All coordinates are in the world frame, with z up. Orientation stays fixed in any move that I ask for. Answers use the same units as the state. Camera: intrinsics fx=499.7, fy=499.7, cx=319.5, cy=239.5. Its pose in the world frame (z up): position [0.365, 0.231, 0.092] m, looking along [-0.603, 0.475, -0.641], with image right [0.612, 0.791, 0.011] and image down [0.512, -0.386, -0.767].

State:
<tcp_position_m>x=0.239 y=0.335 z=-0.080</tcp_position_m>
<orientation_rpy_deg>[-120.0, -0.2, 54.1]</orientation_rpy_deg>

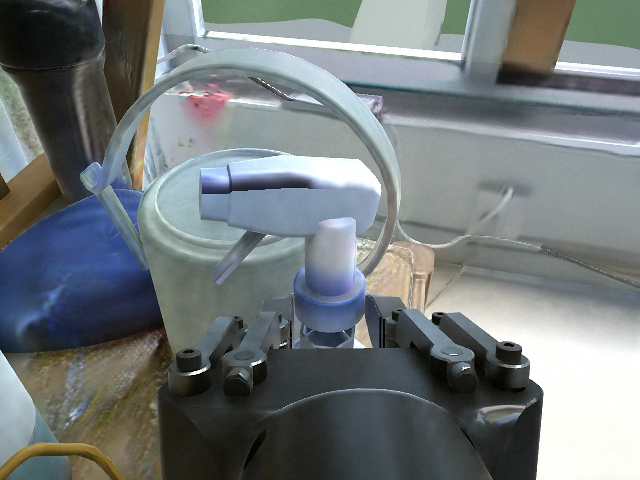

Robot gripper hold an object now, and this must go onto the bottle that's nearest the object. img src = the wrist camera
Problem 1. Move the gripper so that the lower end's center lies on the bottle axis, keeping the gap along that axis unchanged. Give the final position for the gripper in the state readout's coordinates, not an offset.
x=0.242 y=0.333 z=-0.080

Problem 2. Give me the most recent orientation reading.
[-120.0, -0.2, 54.1]
